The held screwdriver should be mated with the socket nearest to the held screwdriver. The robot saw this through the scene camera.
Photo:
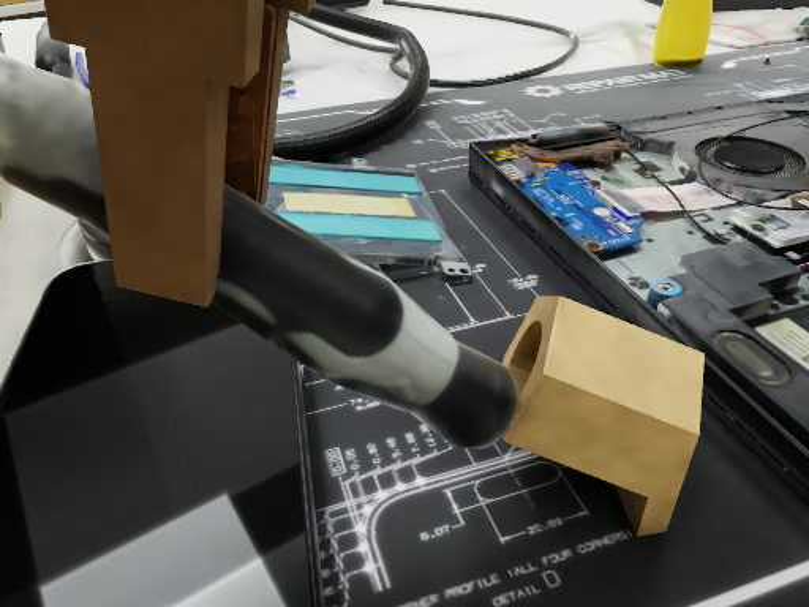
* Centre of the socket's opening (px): [521, 363]
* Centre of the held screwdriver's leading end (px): [492, 413]
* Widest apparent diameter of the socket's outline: 94 px
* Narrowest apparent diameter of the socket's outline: 24 px
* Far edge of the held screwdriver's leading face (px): [474, 402]
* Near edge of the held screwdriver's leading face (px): [512, 426]
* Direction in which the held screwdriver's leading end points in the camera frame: [0.79, 0.52, 0.33]
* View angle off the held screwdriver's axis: 59 degrees
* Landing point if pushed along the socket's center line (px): [515, 422]
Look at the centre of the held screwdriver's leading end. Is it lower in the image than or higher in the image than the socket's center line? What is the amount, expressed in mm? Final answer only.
Lower, 11.9 mm
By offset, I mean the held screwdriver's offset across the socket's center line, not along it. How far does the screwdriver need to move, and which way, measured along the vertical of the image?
11.9 mm toward the top
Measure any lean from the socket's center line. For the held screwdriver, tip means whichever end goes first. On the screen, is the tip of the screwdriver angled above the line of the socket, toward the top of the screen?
No
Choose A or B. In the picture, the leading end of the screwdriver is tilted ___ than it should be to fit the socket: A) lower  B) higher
A
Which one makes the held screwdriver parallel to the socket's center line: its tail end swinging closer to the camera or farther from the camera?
Farther
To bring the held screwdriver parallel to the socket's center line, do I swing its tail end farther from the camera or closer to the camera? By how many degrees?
Farther, 18 degrees
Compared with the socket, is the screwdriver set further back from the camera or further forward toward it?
Further forward
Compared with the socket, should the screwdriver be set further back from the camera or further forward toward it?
Further back
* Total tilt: 20 degrees
